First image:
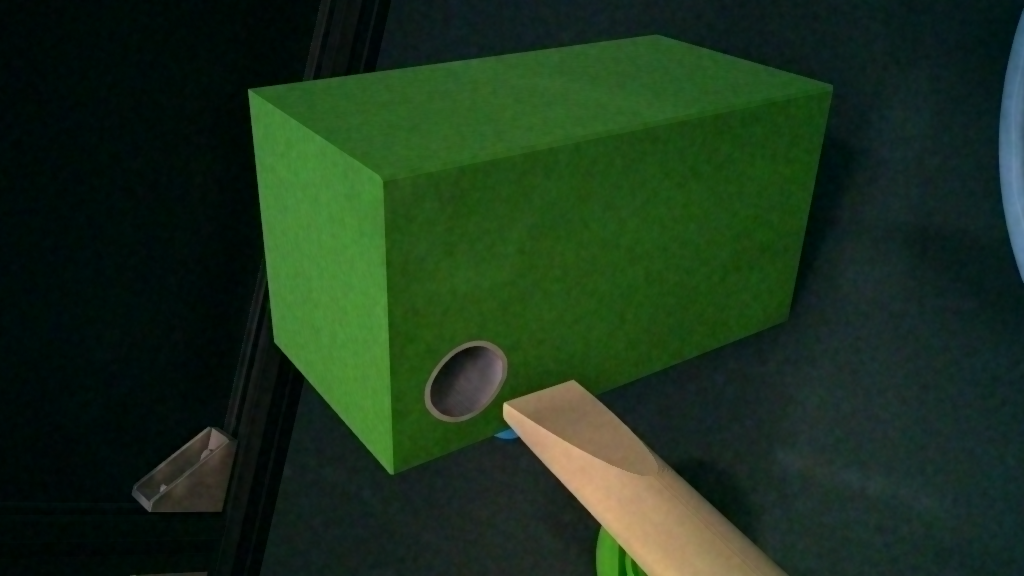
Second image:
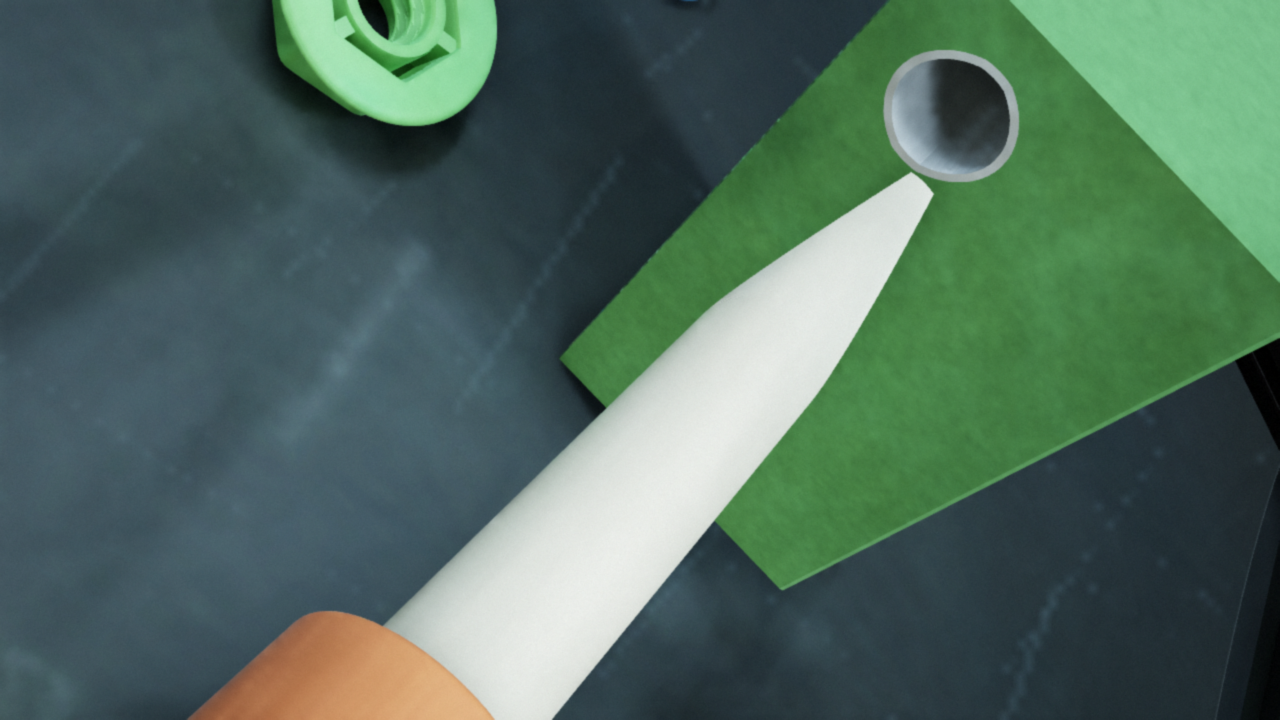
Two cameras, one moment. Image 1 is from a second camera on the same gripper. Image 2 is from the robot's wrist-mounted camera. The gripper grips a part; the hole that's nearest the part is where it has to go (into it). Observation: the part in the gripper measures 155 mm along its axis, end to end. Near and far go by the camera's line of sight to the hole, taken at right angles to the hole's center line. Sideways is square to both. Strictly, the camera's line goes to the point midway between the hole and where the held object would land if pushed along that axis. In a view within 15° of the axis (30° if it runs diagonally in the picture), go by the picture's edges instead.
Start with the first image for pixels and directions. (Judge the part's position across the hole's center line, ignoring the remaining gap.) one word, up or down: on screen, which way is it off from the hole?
up
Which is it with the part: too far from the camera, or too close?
Too far from the camera, 1.0 mm.
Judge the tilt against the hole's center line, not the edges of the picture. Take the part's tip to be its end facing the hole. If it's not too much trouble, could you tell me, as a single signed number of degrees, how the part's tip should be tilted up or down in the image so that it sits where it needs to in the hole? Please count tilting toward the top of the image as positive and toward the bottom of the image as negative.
-4°
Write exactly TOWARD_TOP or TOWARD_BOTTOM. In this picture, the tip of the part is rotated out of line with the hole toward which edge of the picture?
TOWARD_TOP
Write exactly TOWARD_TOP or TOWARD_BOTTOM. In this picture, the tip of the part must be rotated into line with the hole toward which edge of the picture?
TOWARD_BOTTOM
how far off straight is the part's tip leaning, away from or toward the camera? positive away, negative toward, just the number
+4°
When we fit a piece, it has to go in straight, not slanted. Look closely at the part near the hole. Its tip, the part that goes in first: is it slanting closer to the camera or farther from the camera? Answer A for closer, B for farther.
B
